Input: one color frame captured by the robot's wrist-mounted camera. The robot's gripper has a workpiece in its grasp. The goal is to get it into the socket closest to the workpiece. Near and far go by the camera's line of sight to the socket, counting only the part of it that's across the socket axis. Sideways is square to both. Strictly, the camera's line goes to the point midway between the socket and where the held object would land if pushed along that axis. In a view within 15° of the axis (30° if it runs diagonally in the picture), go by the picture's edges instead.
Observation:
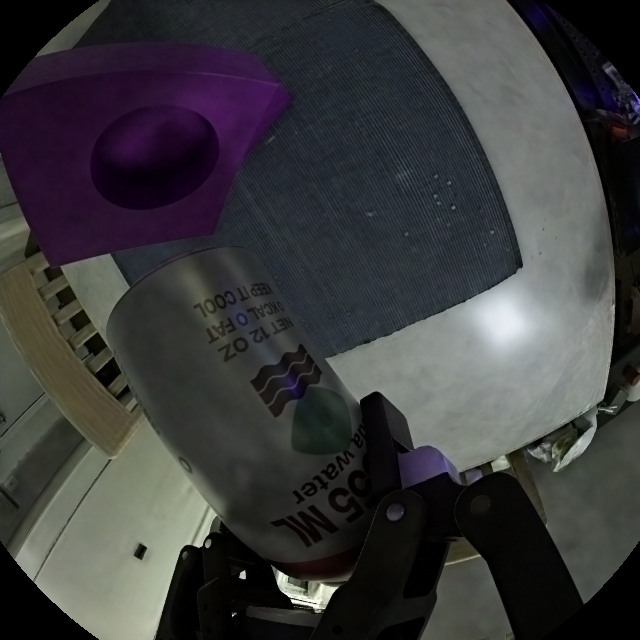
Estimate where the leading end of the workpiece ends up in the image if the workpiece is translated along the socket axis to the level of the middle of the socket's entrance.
[155, 164]
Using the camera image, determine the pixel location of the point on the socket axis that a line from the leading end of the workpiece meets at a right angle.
[175, 292]
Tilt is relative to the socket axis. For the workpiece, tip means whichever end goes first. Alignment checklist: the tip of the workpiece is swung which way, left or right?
left
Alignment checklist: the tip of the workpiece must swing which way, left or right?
right
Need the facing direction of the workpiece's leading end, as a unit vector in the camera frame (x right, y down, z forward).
[-0.58, -0.81, 0.07]
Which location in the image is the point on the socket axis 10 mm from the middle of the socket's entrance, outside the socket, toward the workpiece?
[155, 175]
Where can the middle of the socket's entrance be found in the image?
[154, 163]
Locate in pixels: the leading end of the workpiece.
[177, 291]
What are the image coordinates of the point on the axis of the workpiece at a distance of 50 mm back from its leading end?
[247, 404]
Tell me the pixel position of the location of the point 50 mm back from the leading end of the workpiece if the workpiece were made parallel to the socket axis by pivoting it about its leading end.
[220, 418]
